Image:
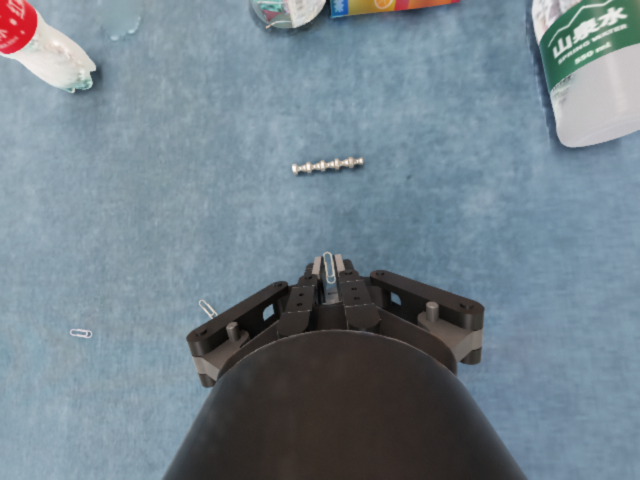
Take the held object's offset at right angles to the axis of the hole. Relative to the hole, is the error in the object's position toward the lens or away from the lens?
Away from the lens

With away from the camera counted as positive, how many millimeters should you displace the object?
-2.3 mm

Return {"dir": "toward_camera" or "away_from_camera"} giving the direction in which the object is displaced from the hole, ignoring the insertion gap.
{"dir": "away_from_camera"}
